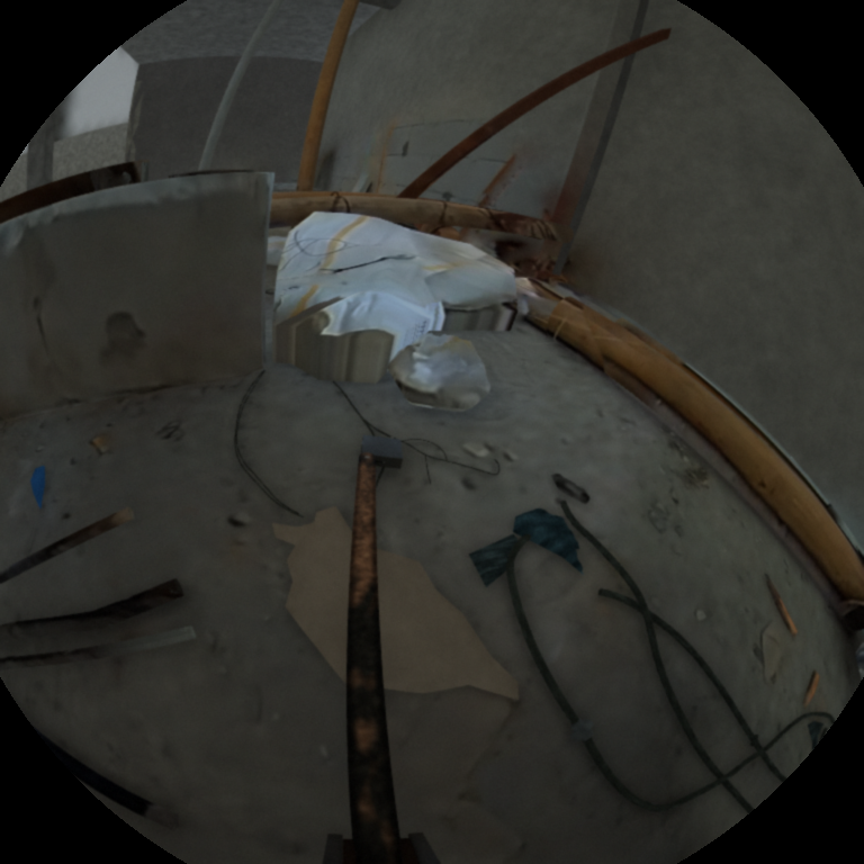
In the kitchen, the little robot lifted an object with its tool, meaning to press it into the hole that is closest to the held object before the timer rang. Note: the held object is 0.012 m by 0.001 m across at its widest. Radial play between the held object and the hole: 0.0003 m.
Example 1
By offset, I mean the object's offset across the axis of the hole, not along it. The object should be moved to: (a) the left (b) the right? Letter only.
b
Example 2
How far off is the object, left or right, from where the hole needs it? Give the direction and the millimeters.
5.6 mm left
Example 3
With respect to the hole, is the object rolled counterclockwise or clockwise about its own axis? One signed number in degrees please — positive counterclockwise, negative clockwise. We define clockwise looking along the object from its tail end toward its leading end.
2.5
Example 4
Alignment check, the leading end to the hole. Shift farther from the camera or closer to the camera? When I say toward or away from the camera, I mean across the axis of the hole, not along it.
Farther
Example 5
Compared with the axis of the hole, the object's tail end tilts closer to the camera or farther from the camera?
Closer
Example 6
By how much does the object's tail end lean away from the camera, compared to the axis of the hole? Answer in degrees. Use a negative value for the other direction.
-6.5
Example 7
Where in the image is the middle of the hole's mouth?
(374, 461)
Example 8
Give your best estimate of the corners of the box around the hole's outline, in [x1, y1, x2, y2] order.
[366, 459, 383, 463]
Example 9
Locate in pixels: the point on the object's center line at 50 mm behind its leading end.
(365, 489)
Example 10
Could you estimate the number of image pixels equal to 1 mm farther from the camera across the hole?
1.1
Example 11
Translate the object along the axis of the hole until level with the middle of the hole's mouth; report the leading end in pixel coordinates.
(367, 451)
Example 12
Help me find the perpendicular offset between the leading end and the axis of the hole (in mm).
9.9 mm
